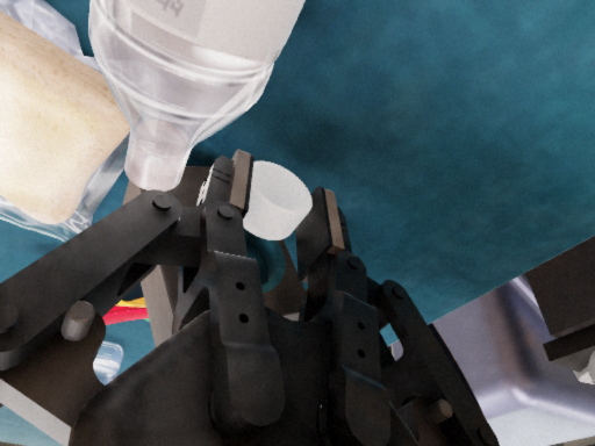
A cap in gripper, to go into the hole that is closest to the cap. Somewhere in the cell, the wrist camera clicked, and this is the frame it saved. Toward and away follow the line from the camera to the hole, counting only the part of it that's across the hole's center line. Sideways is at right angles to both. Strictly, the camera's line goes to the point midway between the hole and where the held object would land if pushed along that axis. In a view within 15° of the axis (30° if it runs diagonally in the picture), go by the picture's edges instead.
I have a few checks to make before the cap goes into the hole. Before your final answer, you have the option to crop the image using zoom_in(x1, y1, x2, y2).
zoom_in(160, 160, 310, 310)
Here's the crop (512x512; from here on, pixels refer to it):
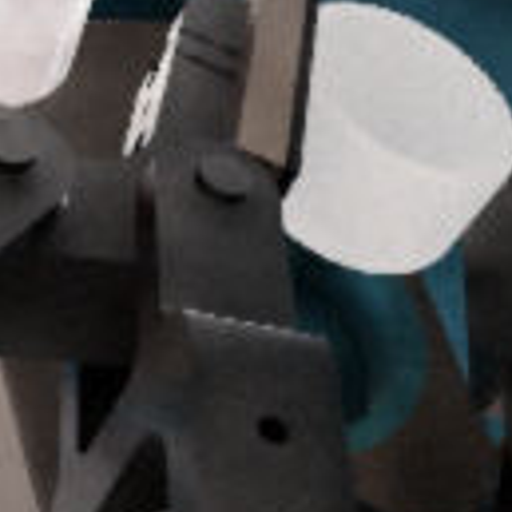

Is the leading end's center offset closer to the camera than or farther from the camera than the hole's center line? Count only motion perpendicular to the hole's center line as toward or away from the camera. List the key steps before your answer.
Leading end at [343, 187], hole at [291, 319]
Gap along the axis ≈ 23.7 mm
Pushed straight in, it lands at [274, 286]
Its miss has a component of 17.6 px farther from the camera
Scale that way ≈ 5.6 px/mm
Offset = 17.6 / 5.6 = 3.1 mm
Answer: farther

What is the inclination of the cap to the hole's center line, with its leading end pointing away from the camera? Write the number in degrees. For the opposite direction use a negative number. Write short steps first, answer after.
Leading end at [343, 187]
10 mm back along its center line: [380, 133]
If it were straight, that would be at [376, 139]
The difference has a component of 7.9 px farther from the camera
At about 5.47 px/mm, that's 7.9 / 5.47 = 1.4 mm
Its tail end leans asin(1.4 / 10) = 8° that way, so its leading end points closer to the camera
Answer: -8
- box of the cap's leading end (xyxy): [233, 101, 447, 280]
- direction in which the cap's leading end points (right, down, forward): [-0.50, 0.66, 0.56]
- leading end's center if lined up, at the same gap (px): [362, 222]
